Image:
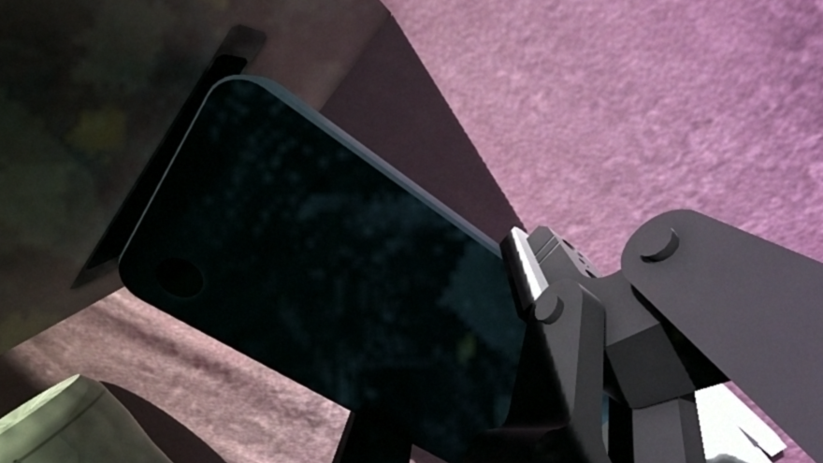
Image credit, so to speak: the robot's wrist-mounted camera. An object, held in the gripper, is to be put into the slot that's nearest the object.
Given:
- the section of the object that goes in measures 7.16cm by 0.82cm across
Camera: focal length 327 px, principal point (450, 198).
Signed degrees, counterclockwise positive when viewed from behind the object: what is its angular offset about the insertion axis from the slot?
-1.9
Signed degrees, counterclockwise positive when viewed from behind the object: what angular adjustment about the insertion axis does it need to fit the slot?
+1.9
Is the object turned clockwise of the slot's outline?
Yes.
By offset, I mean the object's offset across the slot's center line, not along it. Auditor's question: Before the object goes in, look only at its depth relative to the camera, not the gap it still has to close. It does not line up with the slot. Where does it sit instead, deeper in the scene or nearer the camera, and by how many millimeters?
Nearer the camera, 2 mm
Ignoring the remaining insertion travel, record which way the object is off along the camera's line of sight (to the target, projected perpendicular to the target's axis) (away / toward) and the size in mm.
Toward, 2 mm
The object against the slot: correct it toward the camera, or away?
away
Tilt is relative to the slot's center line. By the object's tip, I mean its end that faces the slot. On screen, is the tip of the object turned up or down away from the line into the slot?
down
